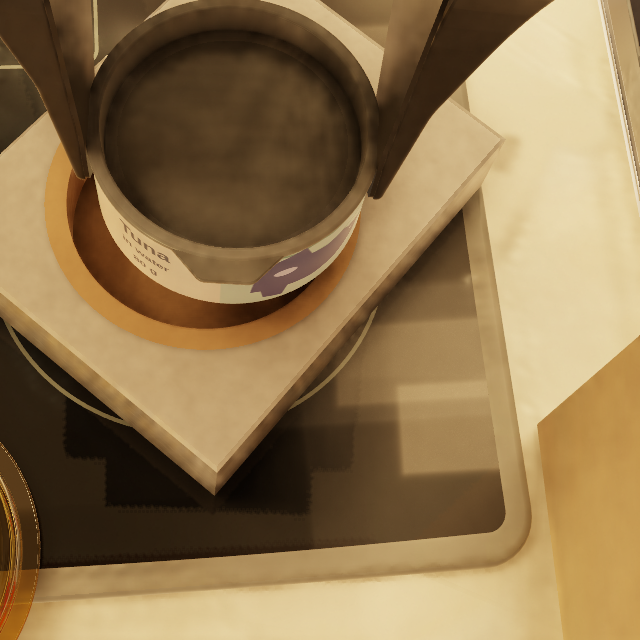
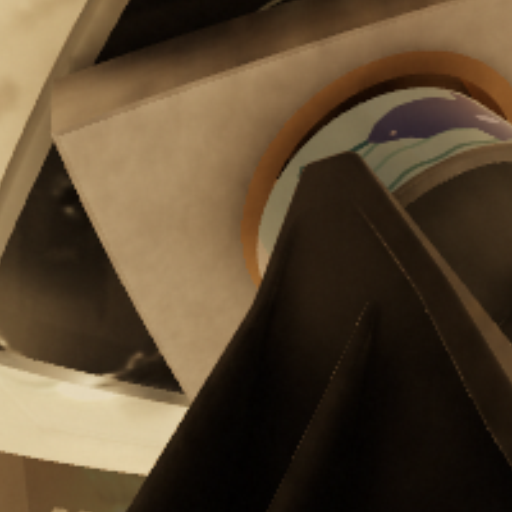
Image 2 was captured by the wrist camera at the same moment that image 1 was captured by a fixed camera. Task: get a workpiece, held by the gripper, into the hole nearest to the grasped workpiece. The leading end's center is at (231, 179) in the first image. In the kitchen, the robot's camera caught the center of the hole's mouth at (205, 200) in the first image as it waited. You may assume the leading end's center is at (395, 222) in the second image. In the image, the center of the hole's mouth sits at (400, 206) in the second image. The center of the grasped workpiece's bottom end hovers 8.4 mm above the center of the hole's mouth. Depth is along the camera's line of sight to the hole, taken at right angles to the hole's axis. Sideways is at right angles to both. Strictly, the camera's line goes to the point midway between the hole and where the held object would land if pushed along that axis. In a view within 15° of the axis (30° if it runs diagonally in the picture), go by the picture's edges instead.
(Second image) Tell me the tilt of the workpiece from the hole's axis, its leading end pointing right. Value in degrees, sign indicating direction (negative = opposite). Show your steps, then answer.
Leading end at (395, 222)
10 mm back along its center line: (417, 246)
If it were straight, that would be at (417, 247)
The difference has a component of 0.9 px right
At about 4.69 px/mm, that's 0.9 / 4.69 = 0.2 mm
Its tail end leans asin(0.2 / 10) = 1° that way, so its leading end points left
Final answer: -1
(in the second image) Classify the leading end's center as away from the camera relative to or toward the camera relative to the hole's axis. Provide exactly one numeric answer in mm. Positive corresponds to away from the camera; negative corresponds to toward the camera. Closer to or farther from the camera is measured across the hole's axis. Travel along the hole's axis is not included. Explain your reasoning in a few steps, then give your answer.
The second image: leading end at (395, 222), hole at (400, 206)
The first image: leading end at (231, 179), hole at (205, 200)
Let g be the gap along the axis, d the offset away from the second image's camera, and s the offset to the right in the second image
s ≈ -3.4 mm
In the second image it looks 1.9 mm out along the axis: 0.7 g + 0.71 d + 0.01 s = 1.9
In the first image it looks 6.3 mm across the axis (right is positive): -0.97 d - 0.24 s = 6.3
Solving: g = 8.5 mm, d = -5.7 mm
Final answer: -5.7
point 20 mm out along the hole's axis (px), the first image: (206, 163)
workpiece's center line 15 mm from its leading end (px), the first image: (233, 151)
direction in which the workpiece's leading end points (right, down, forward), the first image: [-0.10, 0.32, 0.94]
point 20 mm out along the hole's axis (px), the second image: (443, 253)
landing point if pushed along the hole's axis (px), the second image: (378, 202)
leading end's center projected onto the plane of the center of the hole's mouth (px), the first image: (230, 194)
